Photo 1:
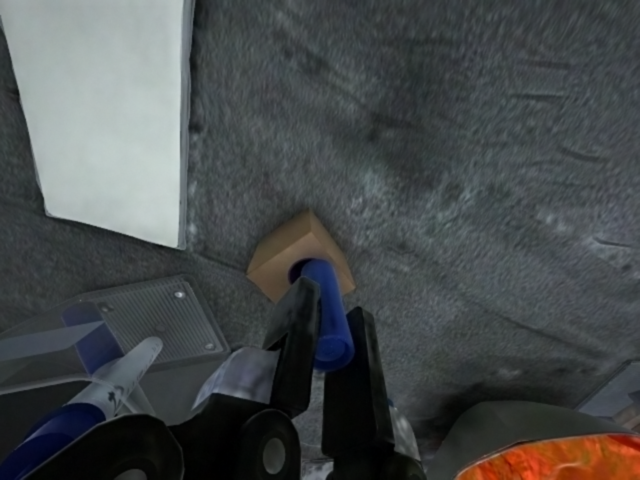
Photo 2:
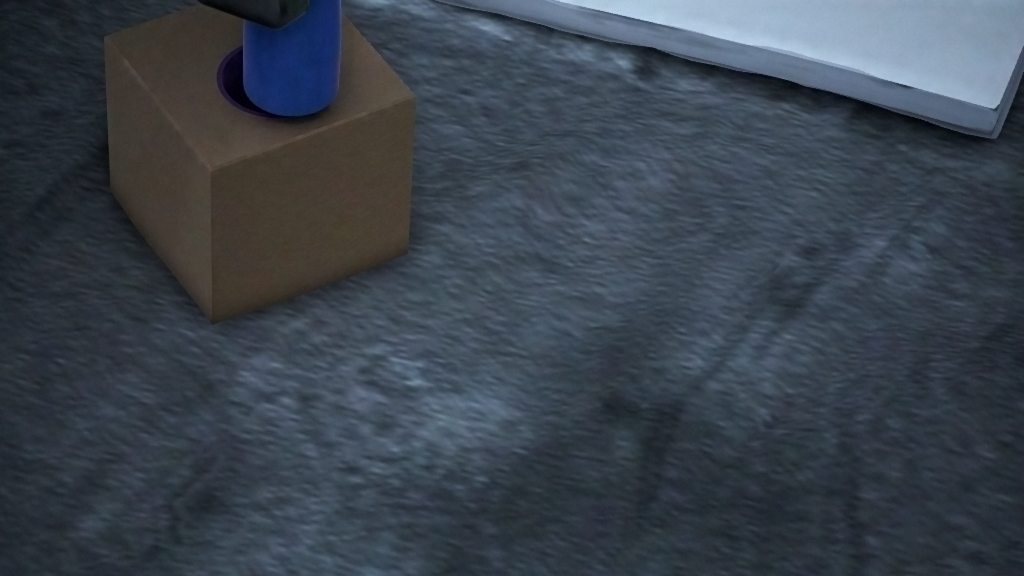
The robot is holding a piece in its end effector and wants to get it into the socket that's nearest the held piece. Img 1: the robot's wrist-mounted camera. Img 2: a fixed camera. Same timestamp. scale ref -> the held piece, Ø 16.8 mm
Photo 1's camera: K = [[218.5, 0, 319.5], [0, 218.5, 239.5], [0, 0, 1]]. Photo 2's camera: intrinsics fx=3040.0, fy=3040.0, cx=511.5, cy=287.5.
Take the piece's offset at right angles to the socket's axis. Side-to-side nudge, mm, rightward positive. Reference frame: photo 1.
-4.5 mm
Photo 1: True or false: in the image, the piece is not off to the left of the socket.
True
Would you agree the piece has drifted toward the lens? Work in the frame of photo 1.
Yes
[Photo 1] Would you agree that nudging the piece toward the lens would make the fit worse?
Yes
